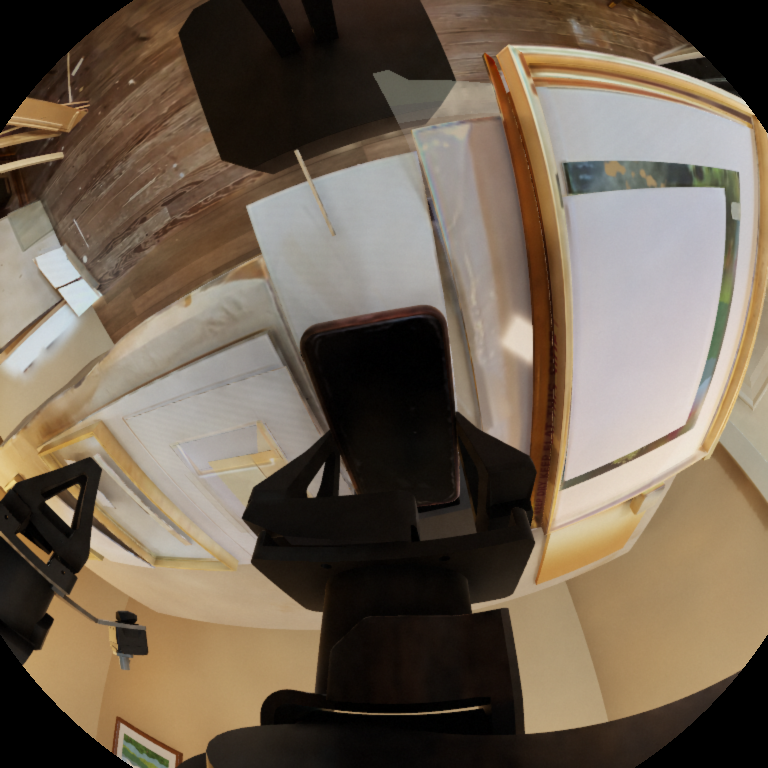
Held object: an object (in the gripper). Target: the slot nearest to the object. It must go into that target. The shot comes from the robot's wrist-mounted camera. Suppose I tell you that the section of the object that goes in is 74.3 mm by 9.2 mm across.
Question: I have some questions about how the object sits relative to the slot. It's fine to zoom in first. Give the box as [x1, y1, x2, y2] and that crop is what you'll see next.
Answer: [200, 240, 590, 630]
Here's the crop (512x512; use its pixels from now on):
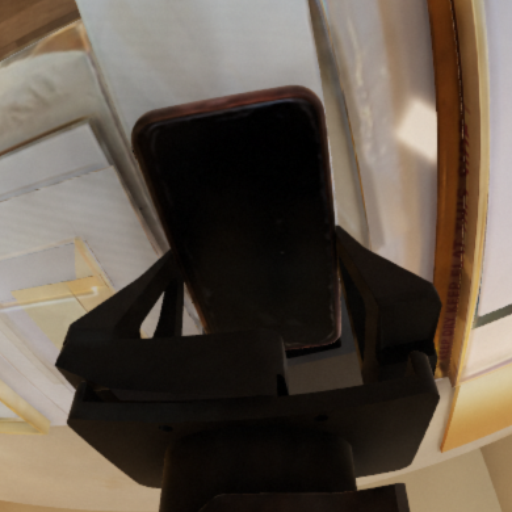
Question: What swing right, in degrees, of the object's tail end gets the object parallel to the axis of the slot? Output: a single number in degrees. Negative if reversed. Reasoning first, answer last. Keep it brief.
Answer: Leading end at x=277, y=346
50 mm back along its center line: x=264, y=290
If it were straight, that would be at x=256, y=292
The difference has a component of 7.9 px right
At about 2.01 px/mm, that's 7.9 / 2.01 = 3.9 mm
Its tail end leans asin(3.9 / 50) = 4° that way, so its leading end points left
Answer: -4
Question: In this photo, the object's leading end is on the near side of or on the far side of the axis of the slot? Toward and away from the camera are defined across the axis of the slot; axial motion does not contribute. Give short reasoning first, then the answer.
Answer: Leading end at x=277, y=346, slot at x=281, y=352
Gap along the axis ≈ 20.1 mm
Pushed straight in, it lands at x=284, y=363
Its miss has a component of 11.4 px to the near side
Scale that way ≈ 1.3 px/mm
Offset = 11.4 / 1.3 = 8.8 mm
Answer: near side
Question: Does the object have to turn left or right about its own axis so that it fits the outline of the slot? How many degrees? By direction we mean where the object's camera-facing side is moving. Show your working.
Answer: Across its leading end, its midline runs from x=226, y=350 to x=330, y=339
Matched to the slot, that would run from x=226, y=353 to x=330, y=337
So it's rolled about 3° left
Answer: 3° right
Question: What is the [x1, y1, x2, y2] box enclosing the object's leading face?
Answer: [225, 335, 330, 356]
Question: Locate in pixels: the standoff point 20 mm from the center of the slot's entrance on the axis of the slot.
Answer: x=274, y=335
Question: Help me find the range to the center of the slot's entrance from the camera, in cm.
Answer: 26.9 cm
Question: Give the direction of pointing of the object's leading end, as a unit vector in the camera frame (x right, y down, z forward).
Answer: [0.20, 0.82, 0.54]
